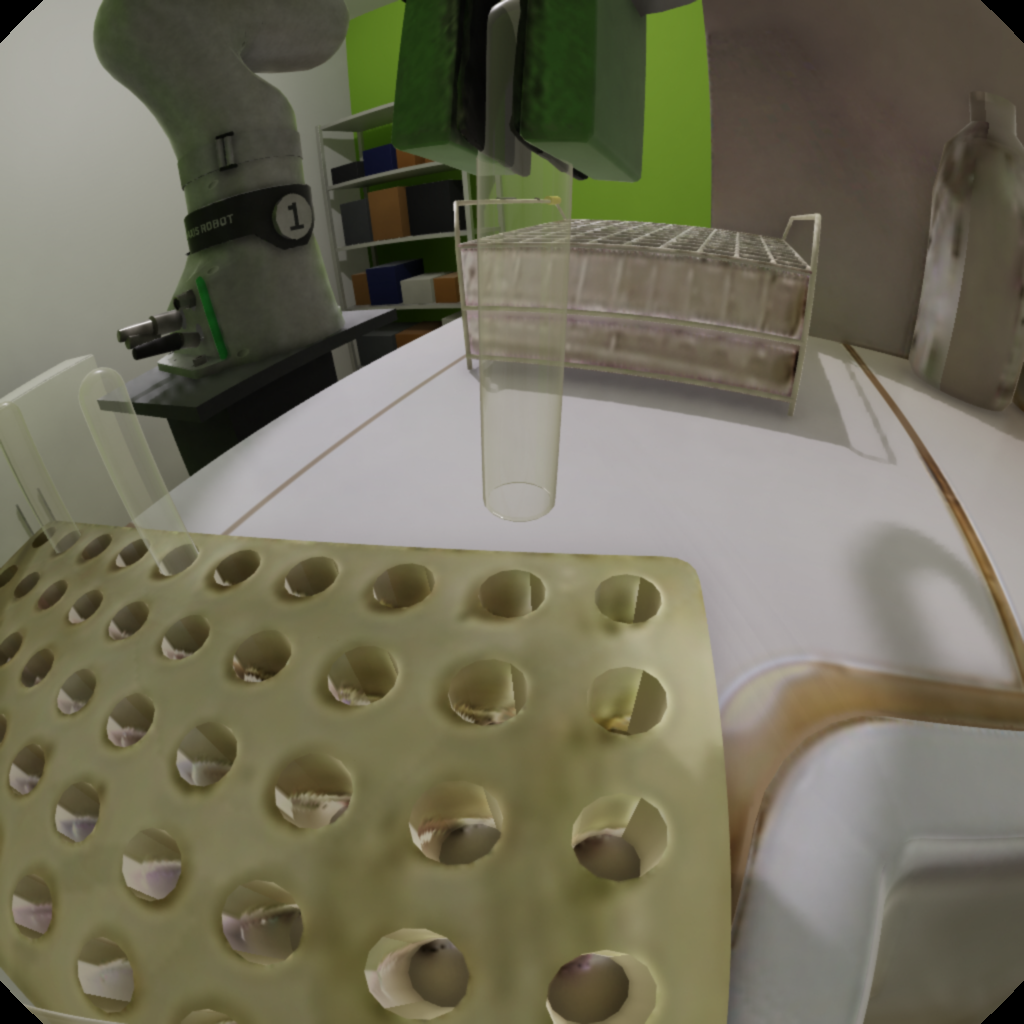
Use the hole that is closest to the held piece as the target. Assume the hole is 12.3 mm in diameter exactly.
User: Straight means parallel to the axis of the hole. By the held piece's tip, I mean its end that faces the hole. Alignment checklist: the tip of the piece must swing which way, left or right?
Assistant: right
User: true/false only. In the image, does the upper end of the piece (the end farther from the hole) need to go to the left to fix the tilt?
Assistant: true
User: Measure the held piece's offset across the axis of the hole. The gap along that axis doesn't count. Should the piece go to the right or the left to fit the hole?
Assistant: It should go to the left.
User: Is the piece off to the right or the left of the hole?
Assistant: It's off to the right.
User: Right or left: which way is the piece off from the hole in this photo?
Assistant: It's off to the right.
